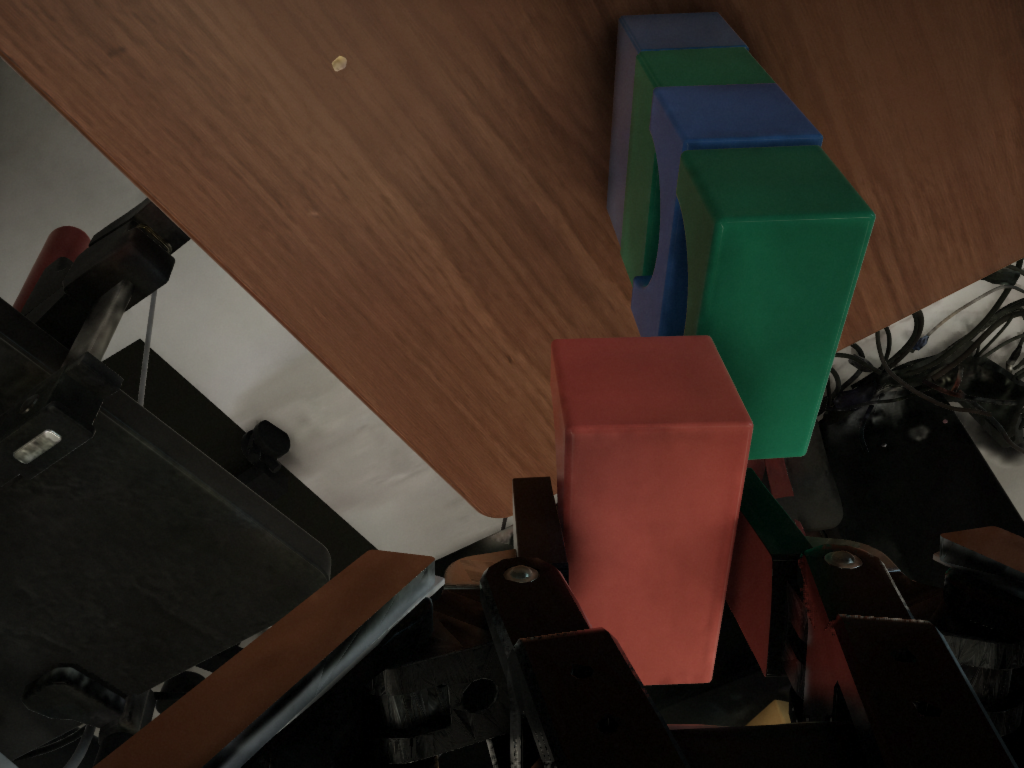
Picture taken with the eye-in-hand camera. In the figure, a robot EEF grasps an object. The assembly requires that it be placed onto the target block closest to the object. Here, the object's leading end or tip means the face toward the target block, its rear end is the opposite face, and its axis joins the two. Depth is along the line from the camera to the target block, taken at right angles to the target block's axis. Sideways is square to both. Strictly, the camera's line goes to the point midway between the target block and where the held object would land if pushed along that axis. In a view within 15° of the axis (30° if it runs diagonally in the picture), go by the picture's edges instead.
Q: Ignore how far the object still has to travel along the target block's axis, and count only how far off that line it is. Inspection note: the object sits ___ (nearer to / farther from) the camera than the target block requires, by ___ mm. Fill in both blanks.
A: Farther from, 7.2 mm
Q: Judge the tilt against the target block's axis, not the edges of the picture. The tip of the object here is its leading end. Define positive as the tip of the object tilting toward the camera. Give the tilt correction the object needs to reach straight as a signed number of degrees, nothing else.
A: 8.4
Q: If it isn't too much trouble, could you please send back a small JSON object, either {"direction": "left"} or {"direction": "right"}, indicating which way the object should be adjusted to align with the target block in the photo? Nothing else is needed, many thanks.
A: {"direction": "right"}
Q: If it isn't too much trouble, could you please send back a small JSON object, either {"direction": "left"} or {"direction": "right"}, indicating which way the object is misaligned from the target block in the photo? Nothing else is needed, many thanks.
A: {"direction": "left"}
